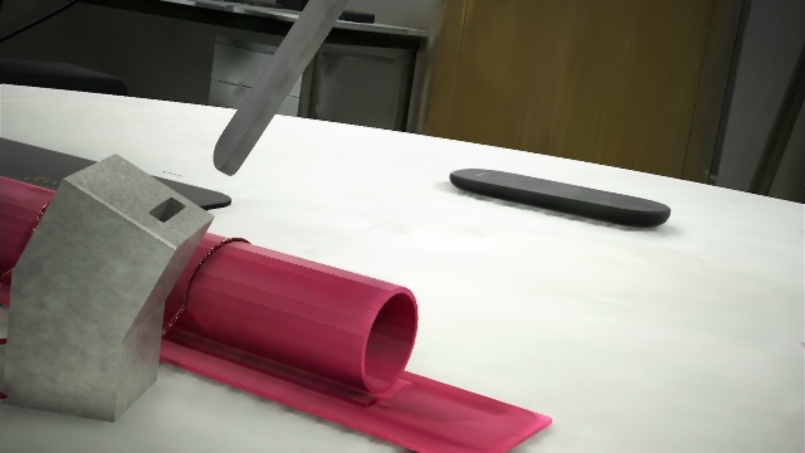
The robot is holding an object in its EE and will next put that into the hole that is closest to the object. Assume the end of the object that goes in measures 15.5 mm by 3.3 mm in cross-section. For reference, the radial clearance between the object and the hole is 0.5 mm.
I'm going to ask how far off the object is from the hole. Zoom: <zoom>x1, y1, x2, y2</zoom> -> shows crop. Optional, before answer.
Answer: <zoom>50, 0, 370, 320</zoom>
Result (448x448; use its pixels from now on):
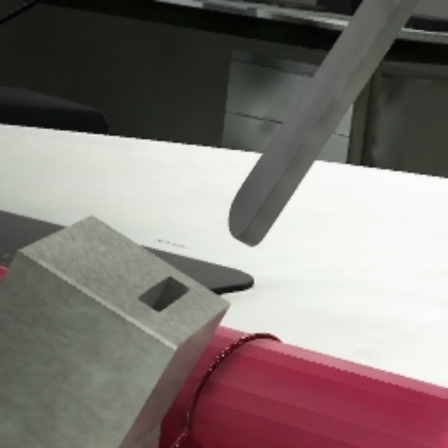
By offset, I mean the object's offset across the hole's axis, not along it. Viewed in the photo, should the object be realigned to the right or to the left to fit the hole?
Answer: Left
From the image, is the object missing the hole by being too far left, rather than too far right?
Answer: No
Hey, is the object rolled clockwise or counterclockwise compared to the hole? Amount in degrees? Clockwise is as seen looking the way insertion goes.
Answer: Counterclockwise, 24°
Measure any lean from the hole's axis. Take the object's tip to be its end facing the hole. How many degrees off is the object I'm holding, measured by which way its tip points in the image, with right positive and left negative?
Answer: -2°
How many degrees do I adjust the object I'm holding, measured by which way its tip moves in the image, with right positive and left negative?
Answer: 2°
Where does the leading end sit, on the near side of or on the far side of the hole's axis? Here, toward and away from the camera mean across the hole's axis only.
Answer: Near side
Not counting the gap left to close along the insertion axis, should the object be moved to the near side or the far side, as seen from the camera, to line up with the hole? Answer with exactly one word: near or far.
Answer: far
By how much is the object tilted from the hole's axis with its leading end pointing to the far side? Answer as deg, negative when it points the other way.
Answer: 0
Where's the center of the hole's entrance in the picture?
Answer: [164, 293]
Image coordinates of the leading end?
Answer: [238, 233]
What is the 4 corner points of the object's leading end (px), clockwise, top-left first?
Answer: [225, 213], [242, 222], [251, 255], [232, 245]
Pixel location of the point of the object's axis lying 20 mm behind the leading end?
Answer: [307, 126]
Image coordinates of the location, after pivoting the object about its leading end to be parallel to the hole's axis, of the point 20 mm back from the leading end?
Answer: [302, 124]
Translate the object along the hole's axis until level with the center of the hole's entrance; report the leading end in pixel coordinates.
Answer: [189, 315]
